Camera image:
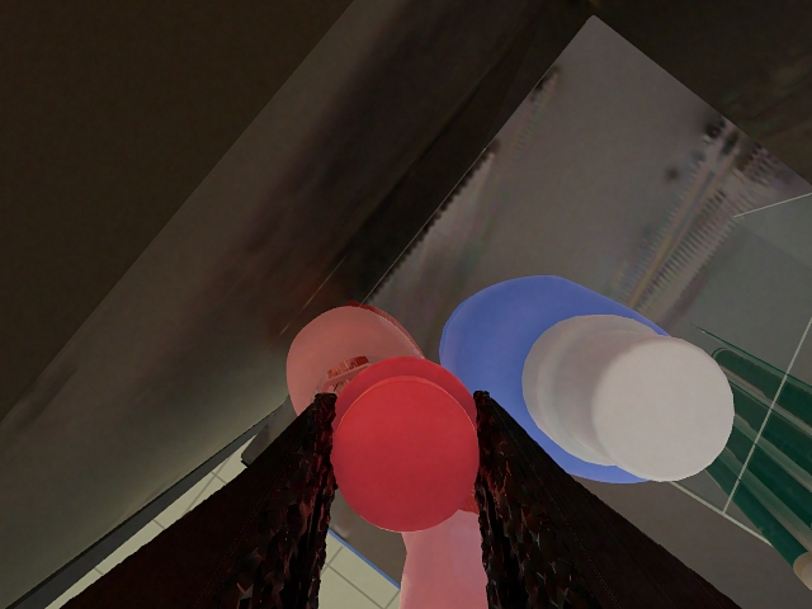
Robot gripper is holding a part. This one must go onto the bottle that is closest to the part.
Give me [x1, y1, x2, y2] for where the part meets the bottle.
[240, 289, 560, 609]
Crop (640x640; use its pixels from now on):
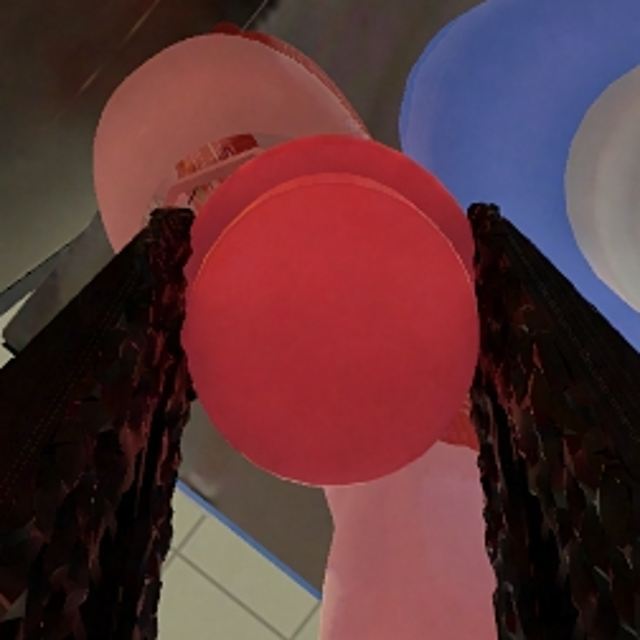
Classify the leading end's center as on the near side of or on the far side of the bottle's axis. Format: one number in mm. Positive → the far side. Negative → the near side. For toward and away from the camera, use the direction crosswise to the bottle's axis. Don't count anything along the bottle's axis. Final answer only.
-2
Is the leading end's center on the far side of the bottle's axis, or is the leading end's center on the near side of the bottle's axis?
near side
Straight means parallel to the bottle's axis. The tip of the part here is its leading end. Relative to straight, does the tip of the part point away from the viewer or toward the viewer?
away
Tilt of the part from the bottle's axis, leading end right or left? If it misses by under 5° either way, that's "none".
none
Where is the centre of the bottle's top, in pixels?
(251, 269)
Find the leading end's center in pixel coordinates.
(331, 278)
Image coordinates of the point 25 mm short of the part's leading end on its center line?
(332, 328)
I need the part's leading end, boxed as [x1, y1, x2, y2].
[188, 134, 473, 428]
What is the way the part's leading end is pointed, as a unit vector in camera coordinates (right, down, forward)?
[-0.01, 0.12, 0.99]
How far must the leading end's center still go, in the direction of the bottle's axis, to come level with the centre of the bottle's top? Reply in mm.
5 mm
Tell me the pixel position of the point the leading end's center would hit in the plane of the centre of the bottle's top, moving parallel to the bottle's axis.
(330, 268)
